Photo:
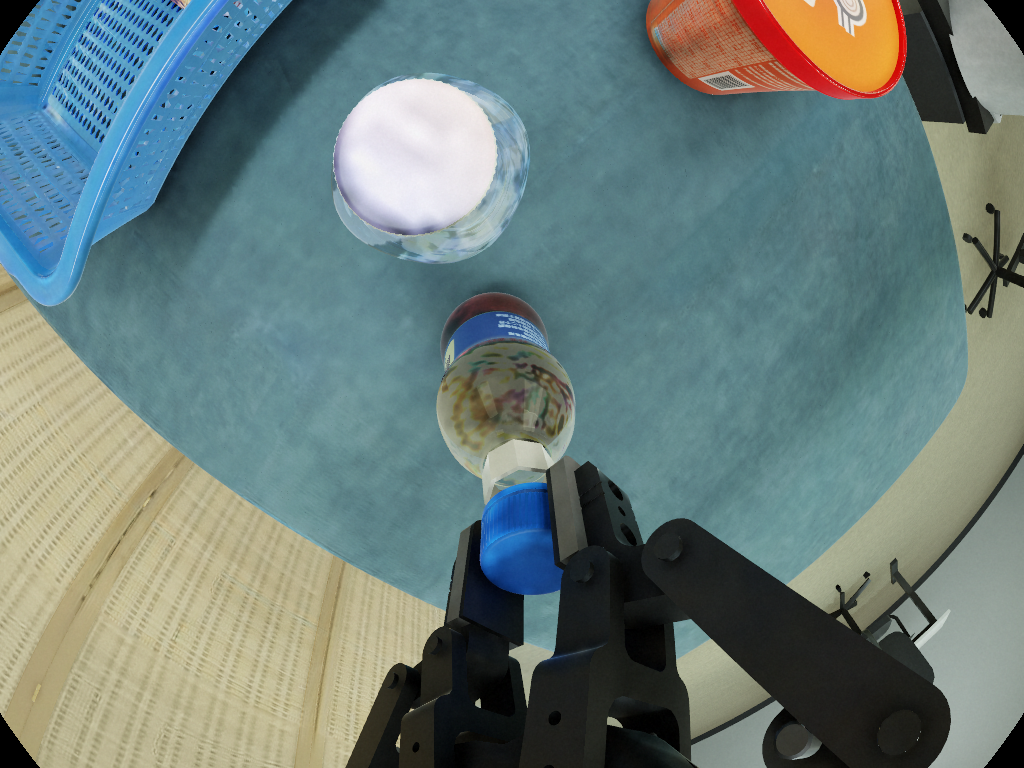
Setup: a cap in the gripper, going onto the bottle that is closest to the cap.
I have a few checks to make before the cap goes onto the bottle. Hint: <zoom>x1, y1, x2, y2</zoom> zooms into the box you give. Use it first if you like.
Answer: <zoom>450, 450, 630, 630</zoom>
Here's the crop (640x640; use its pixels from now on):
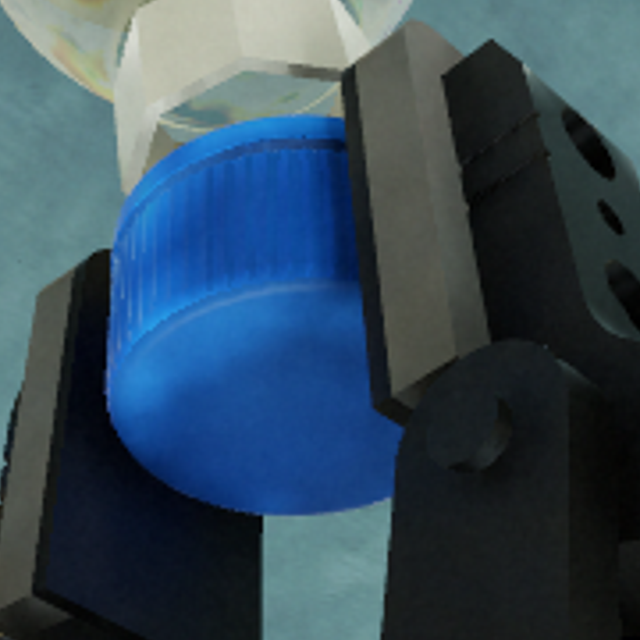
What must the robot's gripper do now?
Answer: Tilt the cap's back end 6° right, pivoting on its leading end. Move the cap 1 mm left. Then push it straight on.
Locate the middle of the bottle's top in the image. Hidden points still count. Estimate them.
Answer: (260, 165)
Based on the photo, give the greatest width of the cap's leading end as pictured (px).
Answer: 363 px
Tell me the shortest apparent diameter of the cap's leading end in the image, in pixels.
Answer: 255 px
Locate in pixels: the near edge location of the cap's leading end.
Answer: (268, 114)
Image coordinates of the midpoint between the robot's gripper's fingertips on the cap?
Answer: (299, 267)
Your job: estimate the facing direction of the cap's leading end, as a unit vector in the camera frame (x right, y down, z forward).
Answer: [0.01, -0.43, 0.90]
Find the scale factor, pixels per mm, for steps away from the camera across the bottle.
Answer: 8.2
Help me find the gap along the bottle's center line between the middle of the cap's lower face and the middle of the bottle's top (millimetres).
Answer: 11 mm
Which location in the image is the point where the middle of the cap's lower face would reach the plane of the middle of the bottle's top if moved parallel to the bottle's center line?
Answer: (277, 167)
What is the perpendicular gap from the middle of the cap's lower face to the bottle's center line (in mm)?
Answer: 2 mm
